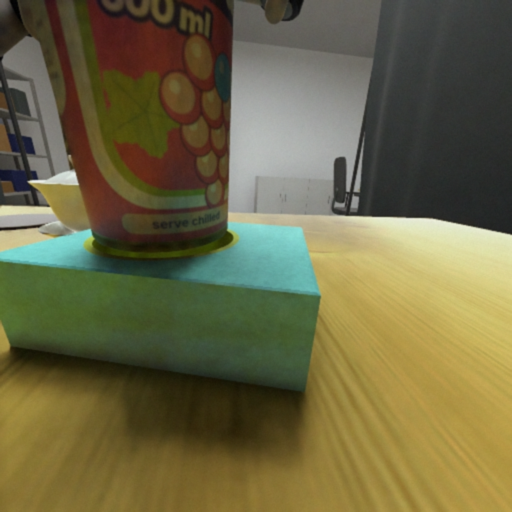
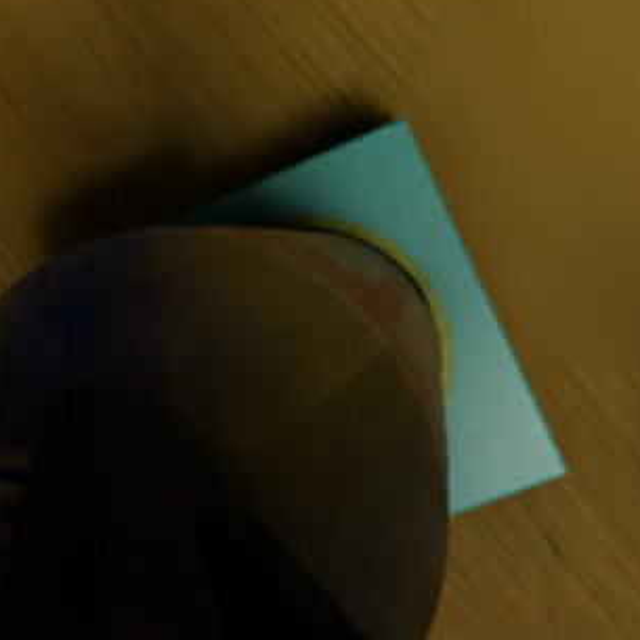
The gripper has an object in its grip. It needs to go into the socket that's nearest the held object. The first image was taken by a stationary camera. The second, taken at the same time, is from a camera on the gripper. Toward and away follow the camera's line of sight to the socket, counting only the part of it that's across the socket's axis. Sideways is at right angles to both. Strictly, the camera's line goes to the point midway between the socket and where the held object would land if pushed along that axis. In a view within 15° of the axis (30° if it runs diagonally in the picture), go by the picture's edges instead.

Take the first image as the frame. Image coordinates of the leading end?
[166, 227]
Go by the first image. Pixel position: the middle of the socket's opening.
[169, 236]
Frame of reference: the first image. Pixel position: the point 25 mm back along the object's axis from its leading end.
[161, 178]
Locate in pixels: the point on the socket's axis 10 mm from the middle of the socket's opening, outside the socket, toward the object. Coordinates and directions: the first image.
[168, 217]
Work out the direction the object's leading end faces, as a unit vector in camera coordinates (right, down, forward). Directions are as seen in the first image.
[-0.07, 0.89, 0.44]
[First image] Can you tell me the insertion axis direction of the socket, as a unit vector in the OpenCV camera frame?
[-0.05, 0.94, 0.33]
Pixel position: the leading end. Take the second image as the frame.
[312, 355]
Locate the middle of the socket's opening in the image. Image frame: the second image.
[310, 354]
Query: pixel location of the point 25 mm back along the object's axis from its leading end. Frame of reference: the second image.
[298, 368]
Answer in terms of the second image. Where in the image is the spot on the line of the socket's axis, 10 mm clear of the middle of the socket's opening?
[308, 363]
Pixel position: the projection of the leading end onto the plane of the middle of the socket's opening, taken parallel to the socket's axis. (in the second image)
[313, 351]
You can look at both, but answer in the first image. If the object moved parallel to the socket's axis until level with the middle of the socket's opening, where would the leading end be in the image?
[167, 236]
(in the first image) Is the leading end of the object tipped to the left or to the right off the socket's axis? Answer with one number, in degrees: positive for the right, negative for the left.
1
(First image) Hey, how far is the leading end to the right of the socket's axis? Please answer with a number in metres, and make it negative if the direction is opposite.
-0.0013
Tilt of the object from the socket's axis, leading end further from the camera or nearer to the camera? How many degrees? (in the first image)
Further, 7°
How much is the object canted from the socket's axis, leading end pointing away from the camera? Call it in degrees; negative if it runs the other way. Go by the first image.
7
